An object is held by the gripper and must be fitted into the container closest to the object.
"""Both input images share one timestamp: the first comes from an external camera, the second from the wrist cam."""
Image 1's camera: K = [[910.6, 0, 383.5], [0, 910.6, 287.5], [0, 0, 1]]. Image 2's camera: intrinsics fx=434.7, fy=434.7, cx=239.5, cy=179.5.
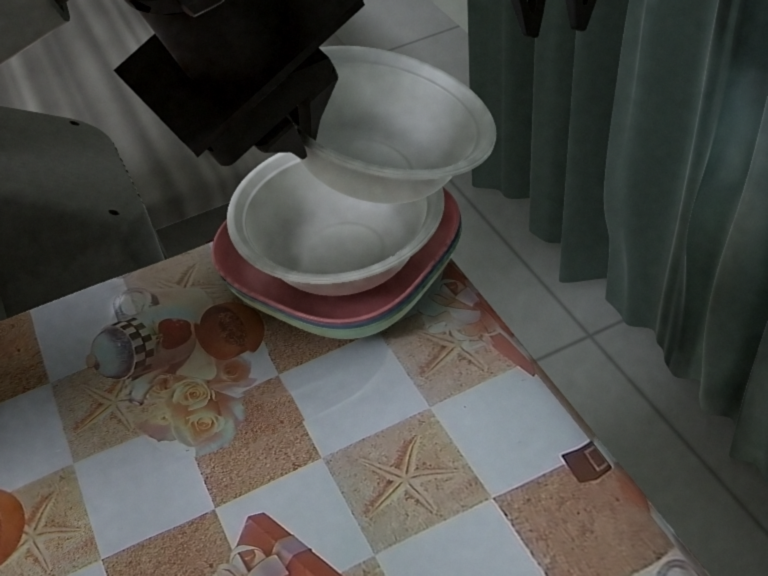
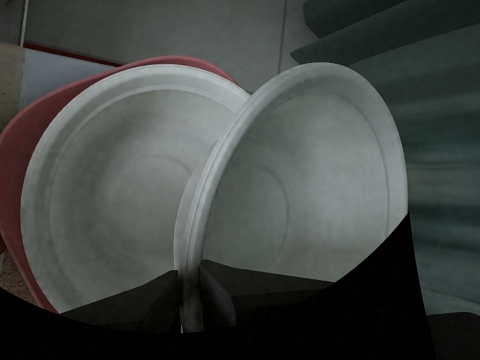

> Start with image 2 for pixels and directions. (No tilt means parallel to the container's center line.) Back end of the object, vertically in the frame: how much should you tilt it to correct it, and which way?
2°, up

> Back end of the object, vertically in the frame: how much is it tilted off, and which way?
2°, down

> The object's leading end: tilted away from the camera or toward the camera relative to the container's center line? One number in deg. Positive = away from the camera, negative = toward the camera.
-18

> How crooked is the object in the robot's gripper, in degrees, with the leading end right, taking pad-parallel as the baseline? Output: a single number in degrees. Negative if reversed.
-37

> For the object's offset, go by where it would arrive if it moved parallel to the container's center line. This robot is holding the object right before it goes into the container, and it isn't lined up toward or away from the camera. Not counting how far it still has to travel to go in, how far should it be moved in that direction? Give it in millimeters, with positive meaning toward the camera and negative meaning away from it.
+24.1 mm

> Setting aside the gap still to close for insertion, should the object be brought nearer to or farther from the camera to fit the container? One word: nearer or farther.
nearer
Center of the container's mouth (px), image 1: (334, 201)
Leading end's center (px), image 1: (367, 164)
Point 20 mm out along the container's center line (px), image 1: (330, 176)
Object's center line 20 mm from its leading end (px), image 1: (374, 137)
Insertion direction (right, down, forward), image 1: [0.09, 0.69, 0.72]
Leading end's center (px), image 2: (247, 223)
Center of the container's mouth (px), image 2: (182, 209)
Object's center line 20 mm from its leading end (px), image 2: (281, 232)
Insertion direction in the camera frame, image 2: [-0.46, -0.01, 0.89]
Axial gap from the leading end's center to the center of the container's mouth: 21.1 mm
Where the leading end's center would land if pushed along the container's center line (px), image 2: (227, 219)
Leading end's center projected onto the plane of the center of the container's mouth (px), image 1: (370, 190)

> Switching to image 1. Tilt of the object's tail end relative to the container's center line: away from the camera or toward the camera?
Away
